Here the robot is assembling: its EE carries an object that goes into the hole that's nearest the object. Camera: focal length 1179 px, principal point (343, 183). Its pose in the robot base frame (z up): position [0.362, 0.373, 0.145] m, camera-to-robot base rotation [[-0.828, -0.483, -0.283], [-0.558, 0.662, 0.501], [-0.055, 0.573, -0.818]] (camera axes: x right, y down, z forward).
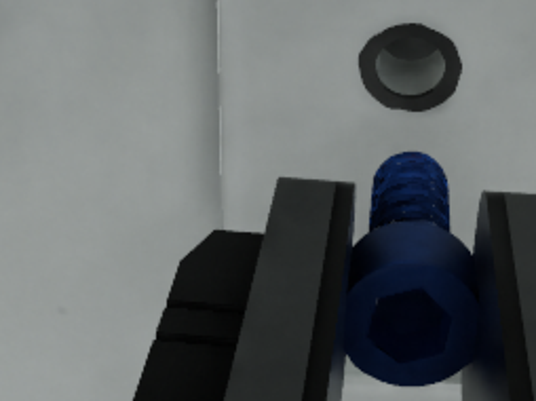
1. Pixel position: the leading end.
(410, 185)

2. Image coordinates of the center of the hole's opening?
(410, 68)

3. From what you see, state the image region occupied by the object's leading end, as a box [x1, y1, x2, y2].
[372, 151, 448, 219]

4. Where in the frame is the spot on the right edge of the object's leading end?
(448, 186)

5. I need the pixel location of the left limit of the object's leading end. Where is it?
(372, 185)

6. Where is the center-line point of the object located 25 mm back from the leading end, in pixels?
(410, 305)

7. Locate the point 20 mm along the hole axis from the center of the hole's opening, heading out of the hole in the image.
(408, 156)

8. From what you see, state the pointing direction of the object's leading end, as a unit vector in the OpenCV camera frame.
[0.05, -0.42, 0.90]

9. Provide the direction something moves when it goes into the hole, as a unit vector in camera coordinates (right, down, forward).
[0.05, -0.57, 0.82]

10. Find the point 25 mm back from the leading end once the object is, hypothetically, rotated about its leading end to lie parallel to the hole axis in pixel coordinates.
(408, 344)

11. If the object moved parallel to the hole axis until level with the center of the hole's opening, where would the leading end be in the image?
(412, 67)

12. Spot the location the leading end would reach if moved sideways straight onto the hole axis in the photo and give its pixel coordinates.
(408, 187)

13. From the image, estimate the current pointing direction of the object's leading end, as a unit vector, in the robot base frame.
[-0.09, 0.15, -0.98]

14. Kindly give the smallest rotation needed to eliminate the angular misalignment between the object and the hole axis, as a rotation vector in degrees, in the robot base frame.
[-8, -5, 0]

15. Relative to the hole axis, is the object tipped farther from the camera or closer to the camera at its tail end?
closer

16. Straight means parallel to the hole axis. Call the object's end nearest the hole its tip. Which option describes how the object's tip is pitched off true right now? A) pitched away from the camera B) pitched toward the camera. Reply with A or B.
A

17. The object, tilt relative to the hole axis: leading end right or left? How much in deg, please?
0 degrees

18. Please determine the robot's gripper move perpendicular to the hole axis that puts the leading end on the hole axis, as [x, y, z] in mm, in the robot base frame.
[0.1, 0.3, 0.0]
